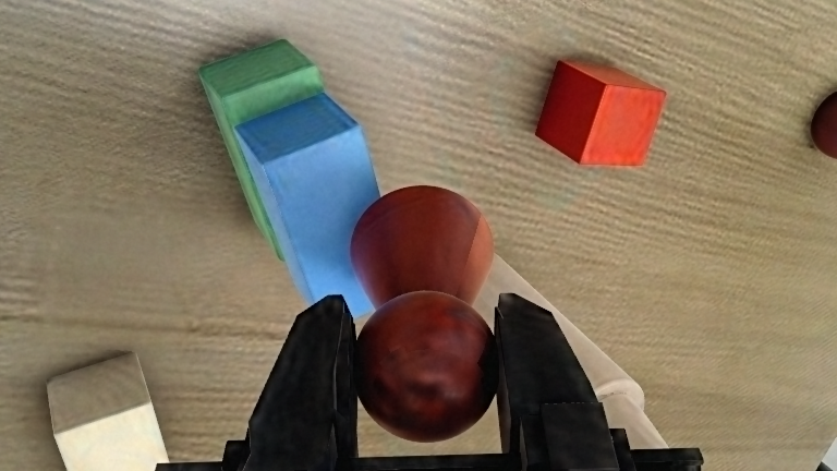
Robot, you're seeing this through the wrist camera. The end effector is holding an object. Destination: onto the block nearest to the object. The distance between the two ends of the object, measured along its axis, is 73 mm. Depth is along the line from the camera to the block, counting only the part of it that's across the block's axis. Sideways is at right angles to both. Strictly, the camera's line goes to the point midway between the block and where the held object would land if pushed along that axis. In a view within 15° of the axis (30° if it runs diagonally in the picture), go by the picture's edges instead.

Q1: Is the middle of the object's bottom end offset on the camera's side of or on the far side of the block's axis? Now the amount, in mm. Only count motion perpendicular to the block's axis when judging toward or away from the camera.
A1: 13 mm to the far side

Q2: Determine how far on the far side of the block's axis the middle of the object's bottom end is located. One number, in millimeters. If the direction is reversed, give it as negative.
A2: 13

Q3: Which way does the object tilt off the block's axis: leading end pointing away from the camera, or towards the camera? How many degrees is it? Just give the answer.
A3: 18 degrees away

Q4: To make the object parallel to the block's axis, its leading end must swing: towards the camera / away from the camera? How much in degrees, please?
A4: 18 degrees towards

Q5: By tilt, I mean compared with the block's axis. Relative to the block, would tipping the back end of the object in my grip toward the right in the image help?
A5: Yes

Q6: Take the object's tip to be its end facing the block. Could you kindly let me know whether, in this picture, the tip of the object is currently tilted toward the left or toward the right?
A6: The tip is tilted toward the right.

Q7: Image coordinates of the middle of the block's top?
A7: (341, 235)

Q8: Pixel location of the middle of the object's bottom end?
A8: (422, 250)

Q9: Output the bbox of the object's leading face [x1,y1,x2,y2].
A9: [350, 183, 493, 312]

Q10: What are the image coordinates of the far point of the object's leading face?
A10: (458, 302)

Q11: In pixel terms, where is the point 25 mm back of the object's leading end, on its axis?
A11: (423, 294)

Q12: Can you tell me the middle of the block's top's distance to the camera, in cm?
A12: 23.6 cm

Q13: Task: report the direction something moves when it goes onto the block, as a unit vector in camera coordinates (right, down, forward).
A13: [-0.43, -0.44, 0.79]

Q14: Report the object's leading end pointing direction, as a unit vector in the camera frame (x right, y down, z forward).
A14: [-0.01, -0.42, 0.91]

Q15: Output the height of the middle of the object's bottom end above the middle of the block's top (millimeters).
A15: 12

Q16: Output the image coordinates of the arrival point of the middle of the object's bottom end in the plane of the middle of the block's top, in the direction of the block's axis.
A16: (403, 230)
